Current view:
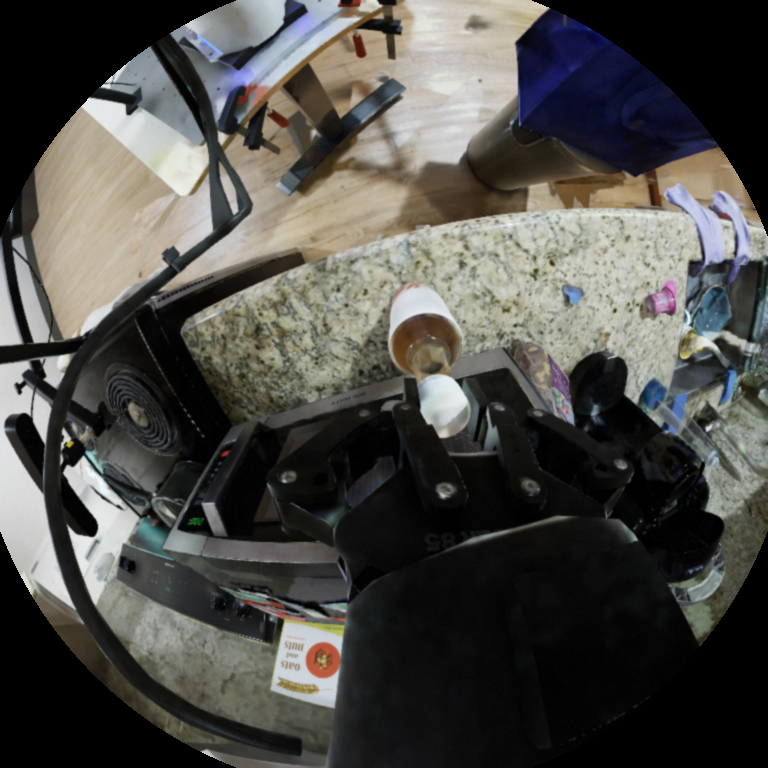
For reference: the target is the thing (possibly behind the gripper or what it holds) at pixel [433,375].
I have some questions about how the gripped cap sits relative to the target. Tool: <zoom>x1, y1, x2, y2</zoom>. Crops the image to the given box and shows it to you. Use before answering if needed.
<zoom>380, 330, 500, 450</zoom>
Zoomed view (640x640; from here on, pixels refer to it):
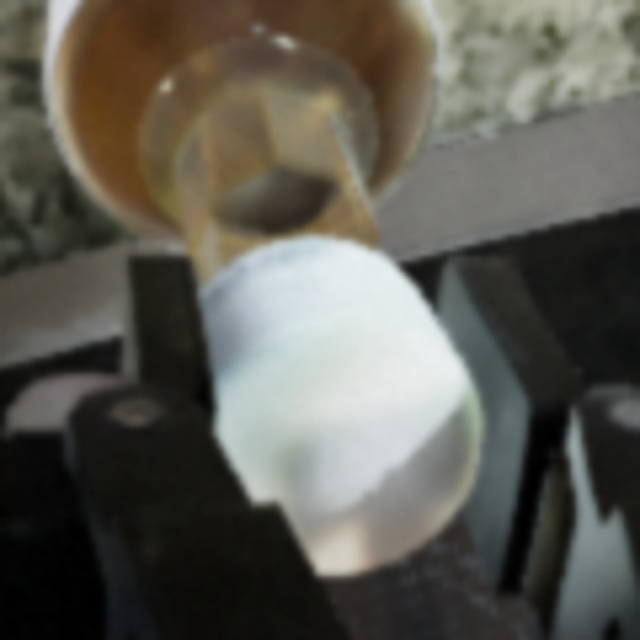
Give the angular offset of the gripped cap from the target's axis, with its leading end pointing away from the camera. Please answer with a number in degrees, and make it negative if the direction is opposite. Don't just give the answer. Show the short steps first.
Leading end at (307, 361)
20 mm back along its center line: (333, 444)
If it were straight, that would be at (330, 469)
The difference has a component of 22.0 px closer to the camera
At about 7.55 px/mm, that's 22.0 / 7.55 = 2.9 mm
Its rear end leans asin(2.9 / 20) = 8° that way, so its leading end points farther from the camera
Final answer: 8
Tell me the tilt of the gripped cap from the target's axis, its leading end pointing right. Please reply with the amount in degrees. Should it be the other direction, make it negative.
-2
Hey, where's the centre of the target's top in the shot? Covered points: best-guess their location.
(283, 242)
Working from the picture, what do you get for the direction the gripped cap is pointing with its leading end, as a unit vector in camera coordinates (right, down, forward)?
[0.04, -0.38, 0.92]
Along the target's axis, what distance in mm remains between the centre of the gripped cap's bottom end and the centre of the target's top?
27.2 mm
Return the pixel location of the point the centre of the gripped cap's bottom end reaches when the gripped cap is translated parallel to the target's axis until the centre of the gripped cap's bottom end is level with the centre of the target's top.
(280, 243)
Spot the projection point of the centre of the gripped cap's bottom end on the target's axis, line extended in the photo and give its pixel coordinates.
(310, 360)
